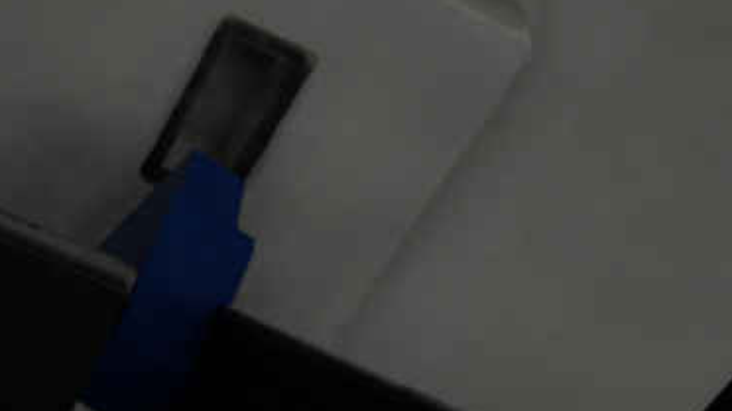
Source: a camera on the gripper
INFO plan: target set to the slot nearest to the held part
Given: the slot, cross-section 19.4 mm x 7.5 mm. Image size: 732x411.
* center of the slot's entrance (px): (225, 118)
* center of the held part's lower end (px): (169, 216)
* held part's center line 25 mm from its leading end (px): (128, 379)
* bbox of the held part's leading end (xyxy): [95, 147, 246, 281]
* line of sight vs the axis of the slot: 31°
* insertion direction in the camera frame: [0.07, -0.53, 0.85]
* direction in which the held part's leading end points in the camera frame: [0.10, -0.58, 0.81]
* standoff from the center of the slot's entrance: 11 mm
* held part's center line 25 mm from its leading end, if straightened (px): (137, 366)
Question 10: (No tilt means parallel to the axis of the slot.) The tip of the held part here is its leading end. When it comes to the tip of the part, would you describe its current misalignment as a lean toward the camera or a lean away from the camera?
Toward
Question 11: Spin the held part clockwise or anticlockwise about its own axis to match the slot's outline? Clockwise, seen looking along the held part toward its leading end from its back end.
anticlockwise
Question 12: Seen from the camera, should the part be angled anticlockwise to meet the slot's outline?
Yes
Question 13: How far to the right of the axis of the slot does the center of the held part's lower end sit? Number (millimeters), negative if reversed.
-4
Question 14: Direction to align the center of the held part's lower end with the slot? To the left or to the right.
right
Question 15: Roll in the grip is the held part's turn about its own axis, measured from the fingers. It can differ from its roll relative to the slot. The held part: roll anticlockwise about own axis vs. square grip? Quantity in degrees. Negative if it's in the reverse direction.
-13
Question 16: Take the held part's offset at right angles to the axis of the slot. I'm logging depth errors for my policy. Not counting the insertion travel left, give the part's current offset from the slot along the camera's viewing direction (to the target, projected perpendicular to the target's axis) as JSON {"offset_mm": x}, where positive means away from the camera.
{"offset_mm": 7}
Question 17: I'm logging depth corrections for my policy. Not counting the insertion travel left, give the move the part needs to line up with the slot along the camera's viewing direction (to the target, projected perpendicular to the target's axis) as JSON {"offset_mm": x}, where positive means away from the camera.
{"offset_mm": -7}
